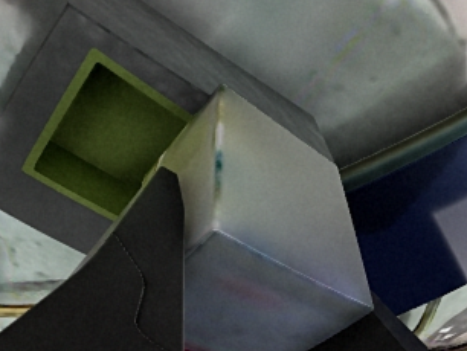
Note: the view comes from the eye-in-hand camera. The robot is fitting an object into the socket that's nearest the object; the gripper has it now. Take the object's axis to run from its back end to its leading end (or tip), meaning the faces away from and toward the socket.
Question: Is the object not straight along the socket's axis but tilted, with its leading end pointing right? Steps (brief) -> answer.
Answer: Leading end at (241, 171)
30 mm back along its center line: (241, 268)
If it were straight, that would be at (257, 266)
The difference has a component of 15.1 px left
At about 5.13 px/mm, that's 15.1 / 5.13 = 2.9 mm
Its back end leans asin(2.9 / 30) = 6° that way, so its leading end points right
So: yes

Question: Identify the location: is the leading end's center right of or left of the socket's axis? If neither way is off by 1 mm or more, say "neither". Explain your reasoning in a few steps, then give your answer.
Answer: Leading end at (241, 171), socket at (130, 160)
Gap along the axis ≈ 7.4 mm
Pushed straight in, it lands at (237, 153)
Its miss has a component of 108.0 px right
Scale that way ≈ 3.91 px/mm
Offset = 108.0 / 3.91 = 27.6 mm
So: right

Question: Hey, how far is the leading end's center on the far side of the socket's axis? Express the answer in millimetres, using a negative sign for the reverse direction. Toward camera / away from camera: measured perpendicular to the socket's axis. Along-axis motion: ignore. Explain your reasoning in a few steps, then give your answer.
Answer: Leading end at (241, 171), socket at (130, 160)
Gap along the axis ≈ 7.4 mm
Pushed straight in, it lands at (237, 153)
Its miss has a component of 7.1 px closer to the camera
Scale that way ≈ 3.05 px/mm
Offset = 7.1 / 3.05 = 2.3 mm
So: -2.3

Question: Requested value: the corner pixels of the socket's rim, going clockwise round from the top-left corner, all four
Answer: (97, 62), (242, 151), (157, 235), (26, 165)

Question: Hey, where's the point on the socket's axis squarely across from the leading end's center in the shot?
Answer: (127, 178)

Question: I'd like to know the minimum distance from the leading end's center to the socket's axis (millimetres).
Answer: 27.7 mm
